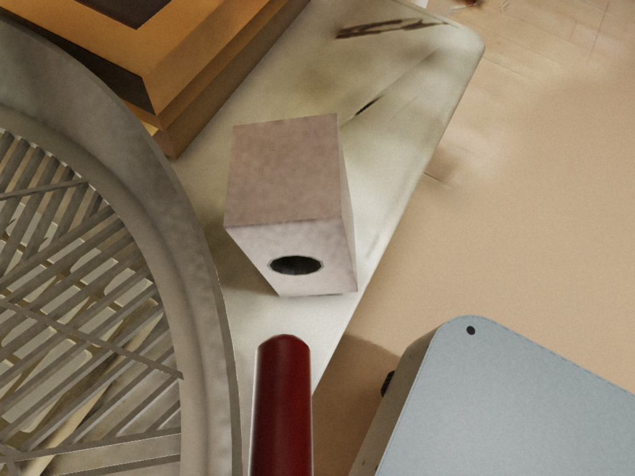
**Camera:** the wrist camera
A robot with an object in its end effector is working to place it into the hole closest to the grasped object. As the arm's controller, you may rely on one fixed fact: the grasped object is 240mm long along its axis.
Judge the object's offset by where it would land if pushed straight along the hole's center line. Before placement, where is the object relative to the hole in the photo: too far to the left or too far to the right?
It's too far to the left.

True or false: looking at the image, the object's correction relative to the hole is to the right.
True

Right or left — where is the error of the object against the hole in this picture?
Left

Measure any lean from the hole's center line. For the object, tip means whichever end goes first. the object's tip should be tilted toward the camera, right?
yes

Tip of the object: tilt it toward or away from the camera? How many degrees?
Toward, 10°

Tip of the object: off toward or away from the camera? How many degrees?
Away, 10°
